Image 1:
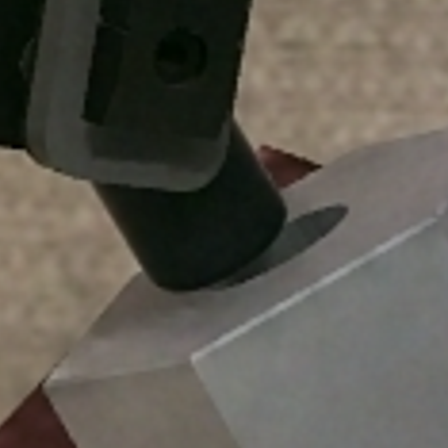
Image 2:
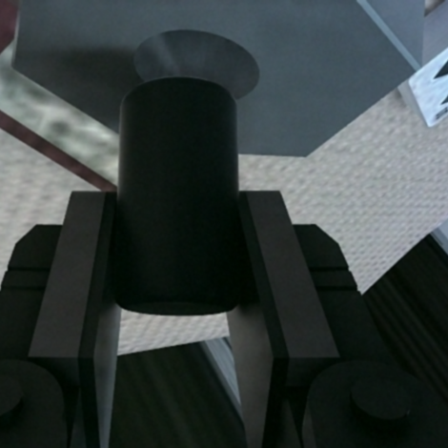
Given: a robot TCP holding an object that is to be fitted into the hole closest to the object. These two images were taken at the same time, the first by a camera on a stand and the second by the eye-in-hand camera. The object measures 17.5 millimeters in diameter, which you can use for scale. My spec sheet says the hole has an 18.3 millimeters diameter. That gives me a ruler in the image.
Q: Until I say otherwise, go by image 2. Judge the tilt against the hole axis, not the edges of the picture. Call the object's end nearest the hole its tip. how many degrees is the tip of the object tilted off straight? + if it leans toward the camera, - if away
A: +4°
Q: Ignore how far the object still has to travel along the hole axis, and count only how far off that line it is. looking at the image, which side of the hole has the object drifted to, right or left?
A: left
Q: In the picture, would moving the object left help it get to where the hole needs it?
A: No
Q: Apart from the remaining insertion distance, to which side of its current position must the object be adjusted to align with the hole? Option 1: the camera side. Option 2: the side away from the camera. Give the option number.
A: 1
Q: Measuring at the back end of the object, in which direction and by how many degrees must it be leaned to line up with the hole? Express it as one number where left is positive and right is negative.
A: +9°
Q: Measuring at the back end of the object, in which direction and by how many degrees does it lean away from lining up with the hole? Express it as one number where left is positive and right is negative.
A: -9°
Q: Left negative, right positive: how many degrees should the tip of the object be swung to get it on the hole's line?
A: 9°
